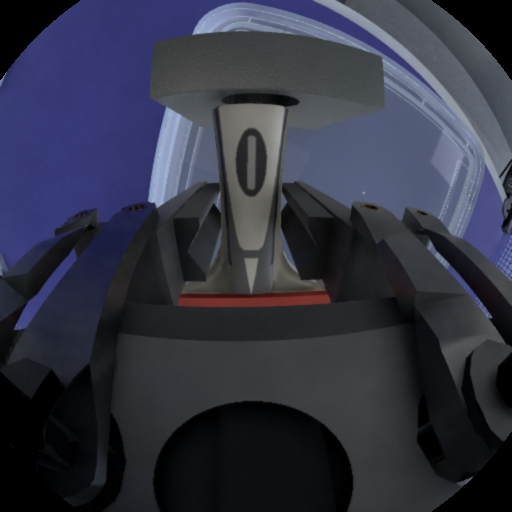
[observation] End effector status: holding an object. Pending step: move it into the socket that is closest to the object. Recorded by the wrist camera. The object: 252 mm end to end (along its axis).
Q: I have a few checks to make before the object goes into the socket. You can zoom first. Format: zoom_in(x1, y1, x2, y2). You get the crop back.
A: zoom_in(110, 40, 420, 350)
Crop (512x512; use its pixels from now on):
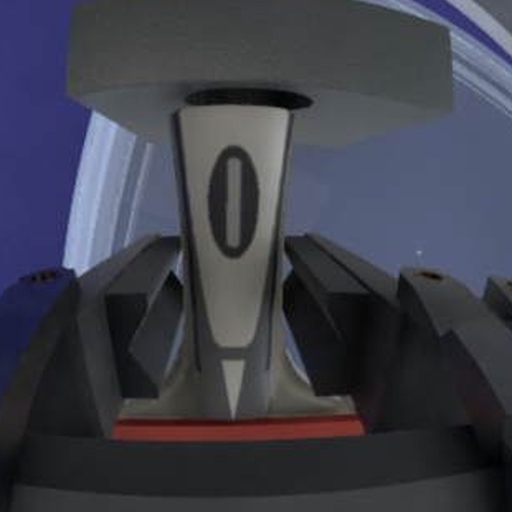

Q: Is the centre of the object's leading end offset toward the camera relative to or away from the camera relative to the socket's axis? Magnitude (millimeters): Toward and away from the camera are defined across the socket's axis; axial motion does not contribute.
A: toward, 2.5 mm

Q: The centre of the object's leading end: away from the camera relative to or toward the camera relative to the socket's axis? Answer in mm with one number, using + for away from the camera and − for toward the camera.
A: -2.5
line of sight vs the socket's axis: 75°

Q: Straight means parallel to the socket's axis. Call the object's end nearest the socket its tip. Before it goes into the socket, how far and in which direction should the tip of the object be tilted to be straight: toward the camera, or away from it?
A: 3° away from the camera

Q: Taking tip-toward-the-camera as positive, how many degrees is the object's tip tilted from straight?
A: 3 degrees
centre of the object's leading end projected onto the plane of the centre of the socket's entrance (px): [233, 97]
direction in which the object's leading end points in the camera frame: [0.01, -0.87, -0.50]
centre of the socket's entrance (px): [248, 100]
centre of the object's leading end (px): [233, 112]
